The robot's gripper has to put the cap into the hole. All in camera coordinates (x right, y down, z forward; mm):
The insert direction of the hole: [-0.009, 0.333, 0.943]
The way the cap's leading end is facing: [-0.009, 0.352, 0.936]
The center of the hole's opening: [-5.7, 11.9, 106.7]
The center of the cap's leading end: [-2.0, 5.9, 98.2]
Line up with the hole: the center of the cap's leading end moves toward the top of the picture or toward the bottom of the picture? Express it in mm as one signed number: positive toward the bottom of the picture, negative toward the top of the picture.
2.9

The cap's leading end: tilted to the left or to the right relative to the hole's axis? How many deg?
0°

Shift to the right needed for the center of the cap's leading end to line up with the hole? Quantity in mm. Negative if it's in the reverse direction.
-3.7

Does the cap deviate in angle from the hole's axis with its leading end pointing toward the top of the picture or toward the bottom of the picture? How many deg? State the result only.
Down, 1°
